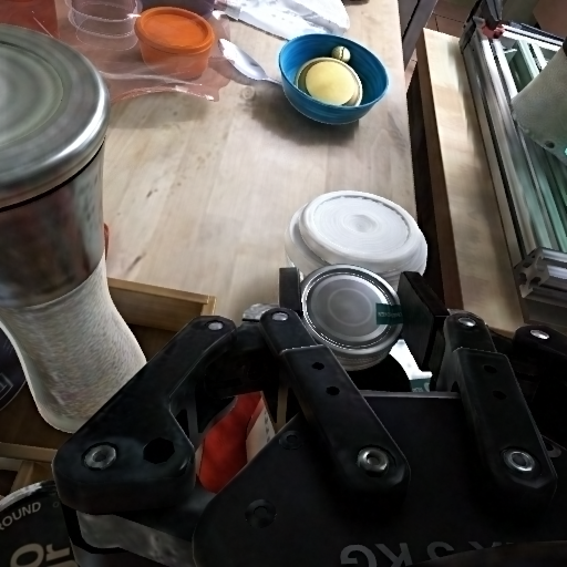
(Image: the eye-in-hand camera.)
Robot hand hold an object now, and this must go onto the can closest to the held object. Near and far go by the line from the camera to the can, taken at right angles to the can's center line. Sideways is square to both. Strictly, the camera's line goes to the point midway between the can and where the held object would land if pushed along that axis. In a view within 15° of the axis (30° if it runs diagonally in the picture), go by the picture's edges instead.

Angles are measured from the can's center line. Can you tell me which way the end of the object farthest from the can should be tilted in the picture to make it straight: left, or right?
Right

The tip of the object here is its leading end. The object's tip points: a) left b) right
b

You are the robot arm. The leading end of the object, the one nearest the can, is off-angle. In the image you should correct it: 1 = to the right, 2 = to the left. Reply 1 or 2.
2

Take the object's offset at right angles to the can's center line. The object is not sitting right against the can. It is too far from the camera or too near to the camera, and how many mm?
Too far from the camera, by 11.3 mm.

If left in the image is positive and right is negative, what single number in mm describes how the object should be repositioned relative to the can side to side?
-23.1 mm

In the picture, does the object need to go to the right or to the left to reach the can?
It needs to go to the right.
